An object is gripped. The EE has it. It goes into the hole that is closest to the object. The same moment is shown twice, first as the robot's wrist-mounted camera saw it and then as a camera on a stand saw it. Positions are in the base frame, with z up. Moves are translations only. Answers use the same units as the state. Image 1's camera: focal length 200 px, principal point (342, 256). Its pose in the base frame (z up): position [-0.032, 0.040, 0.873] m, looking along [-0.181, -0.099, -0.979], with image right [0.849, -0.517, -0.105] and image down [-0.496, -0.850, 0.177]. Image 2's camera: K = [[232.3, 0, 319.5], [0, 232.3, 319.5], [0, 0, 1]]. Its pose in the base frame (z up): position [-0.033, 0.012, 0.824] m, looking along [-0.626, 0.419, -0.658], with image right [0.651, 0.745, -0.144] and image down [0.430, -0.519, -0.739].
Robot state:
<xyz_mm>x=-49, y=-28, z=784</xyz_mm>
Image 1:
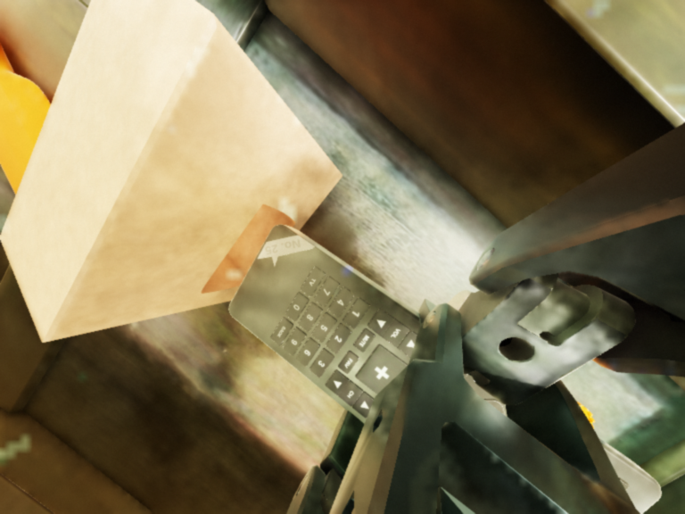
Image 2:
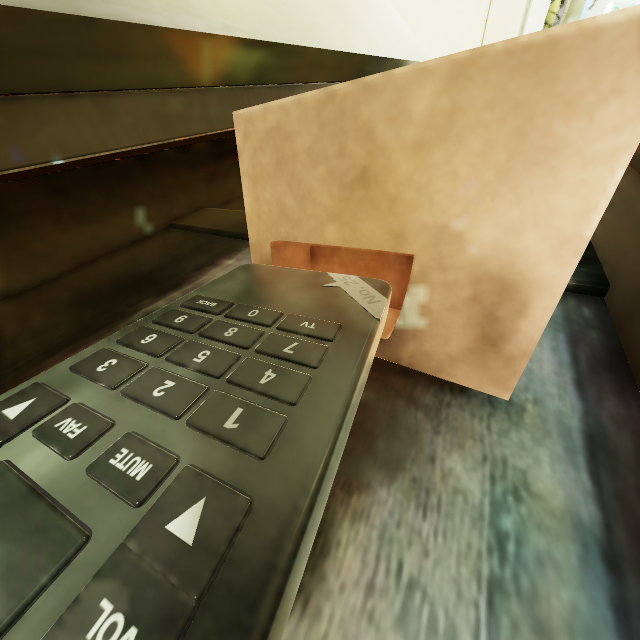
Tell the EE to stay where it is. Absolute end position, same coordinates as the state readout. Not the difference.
x=-49, y=-28, z=784
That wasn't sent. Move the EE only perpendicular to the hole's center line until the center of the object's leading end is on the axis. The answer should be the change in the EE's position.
x=1, y=2, z=5
